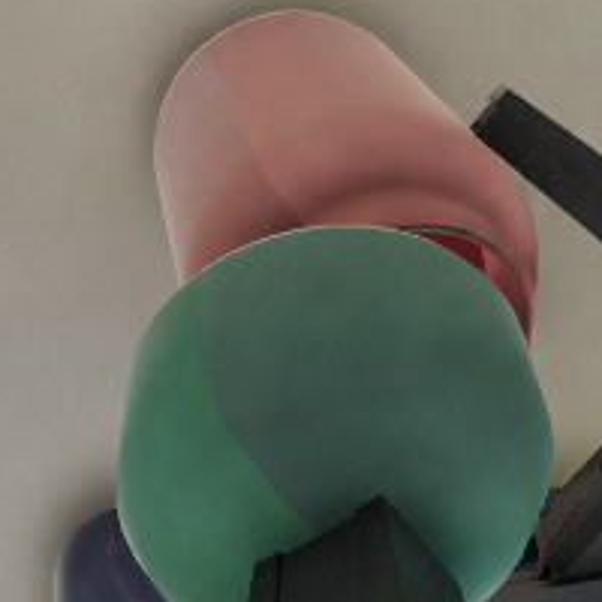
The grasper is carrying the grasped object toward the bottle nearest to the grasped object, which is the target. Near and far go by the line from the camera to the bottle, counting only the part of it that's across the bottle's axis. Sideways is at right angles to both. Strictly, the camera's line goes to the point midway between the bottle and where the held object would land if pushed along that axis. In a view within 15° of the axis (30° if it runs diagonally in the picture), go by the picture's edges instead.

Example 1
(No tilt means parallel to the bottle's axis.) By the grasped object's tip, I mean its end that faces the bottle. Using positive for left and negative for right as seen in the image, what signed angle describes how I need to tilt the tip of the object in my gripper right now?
9°

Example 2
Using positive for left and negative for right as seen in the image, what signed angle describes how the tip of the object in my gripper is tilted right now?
-9°
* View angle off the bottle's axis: 34°
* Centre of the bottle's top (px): [401, 349]

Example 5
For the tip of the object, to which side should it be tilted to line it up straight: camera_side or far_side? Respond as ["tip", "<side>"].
["tip", "far_side"]

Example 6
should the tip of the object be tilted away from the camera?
yes
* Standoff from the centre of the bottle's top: 10.4 mm
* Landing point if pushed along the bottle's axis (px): [316, 363]
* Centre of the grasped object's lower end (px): [327, 392]
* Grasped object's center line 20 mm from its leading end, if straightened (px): [352, 456]
